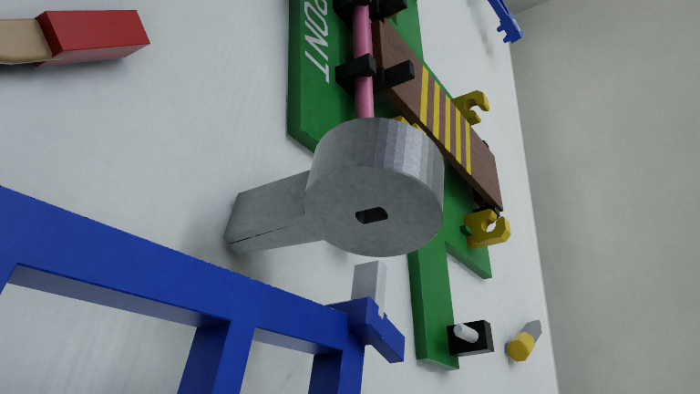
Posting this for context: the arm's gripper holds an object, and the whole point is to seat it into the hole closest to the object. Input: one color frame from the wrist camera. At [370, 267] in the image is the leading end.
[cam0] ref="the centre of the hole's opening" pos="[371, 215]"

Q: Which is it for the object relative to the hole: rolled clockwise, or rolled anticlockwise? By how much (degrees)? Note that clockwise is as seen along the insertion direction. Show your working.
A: Across its leading end, its midline runs from [356, 270] to [385, 263]
Matched to the hole, that would run from [356, 269] to [385, 264]
So it's rolled about 2° anticlockwise
So: anticlockwise, 2°
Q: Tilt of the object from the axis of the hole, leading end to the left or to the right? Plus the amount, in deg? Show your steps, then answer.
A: Leading end at [370, 267]
30 mm back along its center line: [362, 354]
If it were straight, that would be at [359, 352]
The difference has a component of 2.7 px to the right
At about 3.5 px/mm, that's 2.7 / 3.5 = 0.8 mm
Its tail end leans asin(0.8 / 30) = 2° that way, so its leading end points to the left
So: left, 2°
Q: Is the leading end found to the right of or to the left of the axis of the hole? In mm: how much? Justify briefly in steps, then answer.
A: Leading end at [370, 267], hole at [371, 215]
Gap along the axis ≈ 20.1 mm
Pushed straight in, it lands at [377, 219]
Its miss has a component of 5.9 px to the right
Scale that way ≈ 2.93 px/mm
Offset = 5.9 / 2.93 = 2.0 mm
So: right, 2.0 mm
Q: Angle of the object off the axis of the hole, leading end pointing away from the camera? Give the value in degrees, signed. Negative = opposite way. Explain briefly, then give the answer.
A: Leading end at [370, 267]
30 mm back along its center line: [362, 354]
If it were straight, that would be at [359, 352]
The difference has a component of 1.8 px further from the camera
At about 1.65 px/mm, that's 1.8 / 1.65 = 1.1 mm
Its tail end leans asin(1.1 / 30) = 2° that way, so its leading end points nearer to the camera
So: -2
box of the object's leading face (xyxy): [354, 259, 387, 273]
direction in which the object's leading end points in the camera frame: [0.11, -0.76, 0.64]
